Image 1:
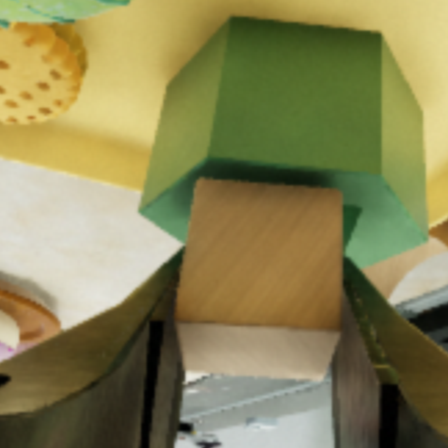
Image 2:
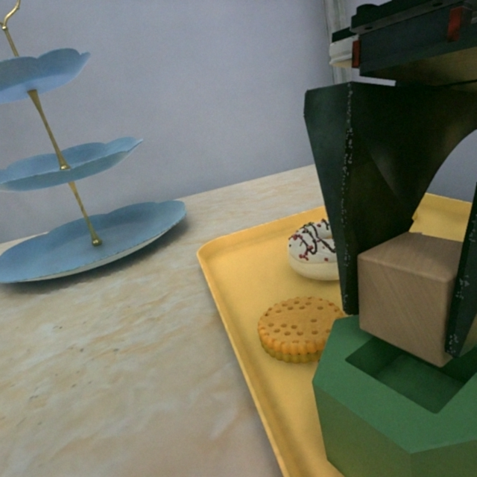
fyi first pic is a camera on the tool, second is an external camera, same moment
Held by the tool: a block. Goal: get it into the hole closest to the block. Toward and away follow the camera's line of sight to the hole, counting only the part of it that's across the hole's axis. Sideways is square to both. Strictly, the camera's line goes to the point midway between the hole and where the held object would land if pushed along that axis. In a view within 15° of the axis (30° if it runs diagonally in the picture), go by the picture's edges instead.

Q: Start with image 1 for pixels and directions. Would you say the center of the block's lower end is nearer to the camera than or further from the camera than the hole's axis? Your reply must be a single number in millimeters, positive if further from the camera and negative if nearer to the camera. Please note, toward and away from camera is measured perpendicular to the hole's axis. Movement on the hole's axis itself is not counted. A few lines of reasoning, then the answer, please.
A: Image 1: leading end at (266, 218), hole at (284, 229)
Image 2: leading end at (420, 328), hole at (414, 357)
Let g be the gap along the axis, d the offset away from image 1's camera, and s the offset to the right in image 1
s ≈ -4.2 mm
In image 1 it looks -2.0 mm out along the axis: 0.92 g + 0.4 d + 0.01 s = -2.0
In image 2 it looks 9.7 mm out along the axis: 0.76 g - 0.55 d - 0.35 s = 9.7
Solving: g = 2.7 mm, d = -11.2 mm
So: -11.2
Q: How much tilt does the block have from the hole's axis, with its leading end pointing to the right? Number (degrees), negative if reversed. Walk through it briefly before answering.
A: Leading end at (266, 218)
20 mm back along its center line: (259, 306)
If it were straight, that would be at (257, 308)
The difference has a component of 2.3 px to the right
At about 4.98 px/mm, that's 2.3 / 4.98 = 0.5 mm
Its rear end leans asin(0.5 / 20) = 1° that way, so its leading end points to the left
So: -1
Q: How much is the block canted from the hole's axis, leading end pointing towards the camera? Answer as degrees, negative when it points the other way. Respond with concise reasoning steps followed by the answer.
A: Leading end at (266, 218)
20 mm back along its center line: (259, 306)
If it were straight, that would be at (257, 308)
The difference has a component of 2.6 px nearer to the camera
At about 1.51 px/mm, that's 2.6 / 1.51 = 1.7 mm
Its rear end leans asin(1.7 / 20) = 5° that way, so its leading end points further from the camera
So: -5
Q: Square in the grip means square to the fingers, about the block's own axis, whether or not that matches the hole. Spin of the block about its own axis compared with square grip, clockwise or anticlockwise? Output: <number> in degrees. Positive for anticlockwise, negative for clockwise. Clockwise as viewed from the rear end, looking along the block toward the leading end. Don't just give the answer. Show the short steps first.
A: Across its leading end, its midline runs from (199, 213) to (333, 223)
Square in the fingers, that would run from (199, 213) to (334, 222)
So it's rolled about 1° clockwise
So: -1
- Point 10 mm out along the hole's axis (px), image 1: (280, 269)
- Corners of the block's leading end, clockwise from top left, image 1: (196, 176), (342, 187), (326, 253), (201, 244)
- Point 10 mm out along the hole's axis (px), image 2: (412, 332)
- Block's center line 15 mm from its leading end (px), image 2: (422, 290)
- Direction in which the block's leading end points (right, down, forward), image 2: [0.14, 0.94, 0.32]
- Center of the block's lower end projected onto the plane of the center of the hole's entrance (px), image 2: (421, 335)
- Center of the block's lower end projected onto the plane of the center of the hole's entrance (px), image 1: (268, 206)
